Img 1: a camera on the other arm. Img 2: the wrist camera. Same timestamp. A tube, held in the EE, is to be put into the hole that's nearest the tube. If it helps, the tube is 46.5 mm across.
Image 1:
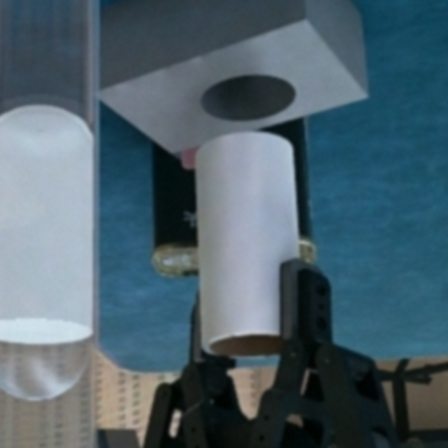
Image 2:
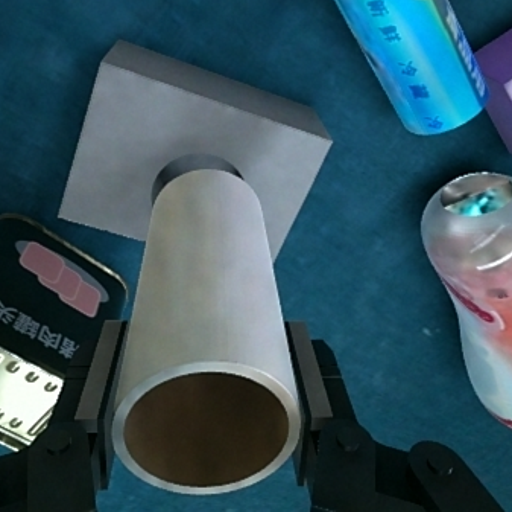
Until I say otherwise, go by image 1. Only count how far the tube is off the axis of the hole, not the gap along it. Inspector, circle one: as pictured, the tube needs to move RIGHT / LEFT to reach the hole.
Right
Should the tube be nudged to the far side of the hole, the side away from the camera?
Yes
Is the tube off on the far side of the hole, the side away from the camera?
No
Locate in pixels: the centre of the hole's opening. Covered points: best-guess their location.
x=247, y=99
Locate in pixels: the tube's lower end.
x=243, y=154
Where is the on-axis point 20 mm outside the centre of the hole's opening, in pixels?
x=249, y=134
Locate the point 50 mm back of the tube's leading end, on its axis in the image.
x=248, y=250
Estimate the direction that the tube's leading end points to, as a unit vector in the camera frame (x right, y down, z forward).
[0.02, -0.95, 0.30]
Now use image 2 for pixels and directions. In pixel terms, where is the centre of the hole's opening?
x=199, y=197
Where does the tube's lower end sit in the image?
x=207, y=219
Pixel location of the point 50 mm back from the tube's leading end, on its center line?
x=207, y=301
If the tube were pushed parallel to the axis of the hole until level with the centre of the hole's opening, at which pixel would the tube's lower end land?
x=207, y=180
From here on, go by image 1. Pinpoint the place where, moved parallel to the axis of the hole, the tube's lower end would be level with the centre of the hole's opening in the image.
x=240, y=90
